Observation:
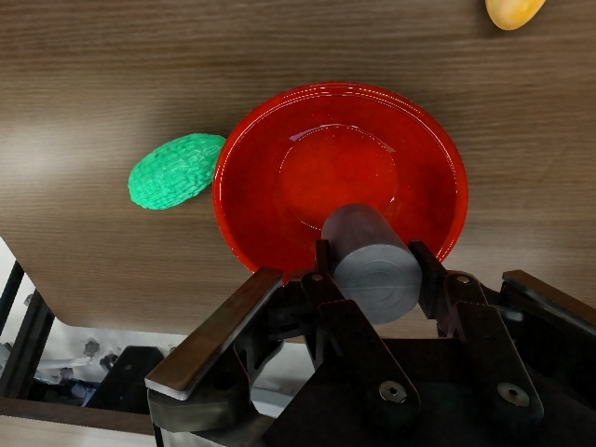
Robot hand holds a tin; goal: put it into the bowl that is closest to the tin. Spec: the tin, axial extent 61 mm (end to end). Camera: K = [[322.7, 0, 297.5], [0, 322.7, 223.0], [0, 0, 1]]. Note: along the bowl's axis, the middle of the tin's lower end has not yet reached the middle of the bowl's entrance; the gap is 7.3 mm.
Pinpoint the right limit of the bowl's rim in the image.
[455, 223]
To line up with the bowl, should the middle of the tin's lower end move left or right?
left
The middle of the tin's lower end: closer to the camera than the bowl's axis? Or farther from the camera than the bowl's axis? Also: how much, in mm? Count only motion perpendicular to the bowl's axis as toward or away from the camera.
farther, 8.0 mm
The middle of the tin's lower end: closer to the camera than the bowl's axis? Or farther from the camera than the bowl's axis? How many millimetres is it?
farther, 8.0 mm
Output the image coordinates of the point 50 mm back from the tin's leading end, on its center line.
[371, 275]
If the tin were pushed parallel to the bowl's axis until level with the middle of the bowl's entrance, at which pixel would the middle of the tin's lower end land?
[354, 229]
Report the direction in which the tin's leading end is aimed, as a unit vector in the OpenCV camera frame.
[0.00, -0.36, 0.93]
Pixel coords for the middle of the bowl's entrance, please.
[332, 217]
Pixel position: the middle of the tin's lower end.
[354, 235]
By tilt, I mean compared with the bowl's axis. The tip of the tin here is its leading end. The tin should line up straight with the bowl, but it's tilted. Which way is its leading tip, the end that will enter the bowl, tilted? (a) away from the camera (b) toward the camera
a
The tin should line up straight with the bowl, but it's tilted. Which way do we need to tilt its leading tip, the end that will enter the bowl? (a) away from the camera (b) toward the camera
b
